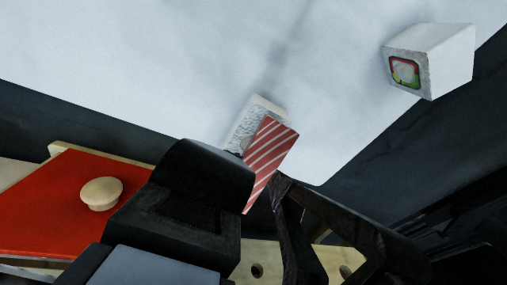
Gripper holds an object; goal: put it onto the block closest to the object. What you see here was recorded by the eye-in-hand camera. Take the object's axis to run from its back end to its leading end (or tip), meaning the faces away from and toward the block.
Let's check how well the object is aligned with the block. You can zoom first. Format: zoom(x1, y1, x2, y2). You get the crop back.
zoom(190, 50, 380, 240)
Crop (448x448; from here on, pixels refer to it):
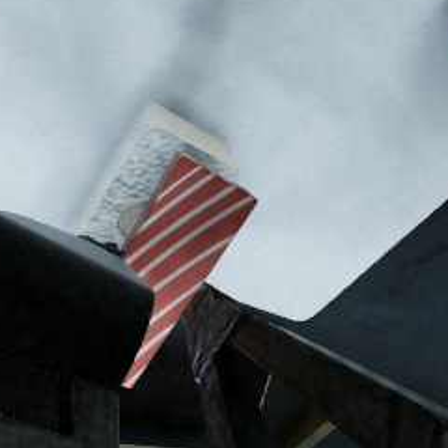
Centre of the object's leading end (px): (151, 269)
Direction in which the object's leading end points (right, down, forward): [-0.04, -0.34, 0.94]
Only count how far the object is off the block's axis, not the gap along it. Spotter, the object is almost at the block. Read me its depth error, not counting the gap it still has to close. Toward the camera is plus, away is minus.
-1.7 mm
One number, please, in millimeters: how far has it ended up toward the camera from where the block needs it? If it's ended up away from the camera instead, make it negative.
-1.7 mm
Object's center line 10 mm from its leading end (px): (153, 285)
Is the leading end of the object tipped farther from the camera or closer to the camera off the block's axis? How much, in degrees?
Farther, 16 degrees
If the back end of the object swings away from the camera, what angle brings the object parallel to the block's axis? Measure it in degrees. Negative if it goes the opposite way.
16
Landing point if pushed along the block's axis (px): (149, 228)
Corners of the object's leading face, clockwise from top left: (177, 148), (249, 189), (131, 366), (66, 340)
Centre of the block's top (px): (142, 225)
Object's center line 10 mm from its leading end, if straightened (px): (153, 293)
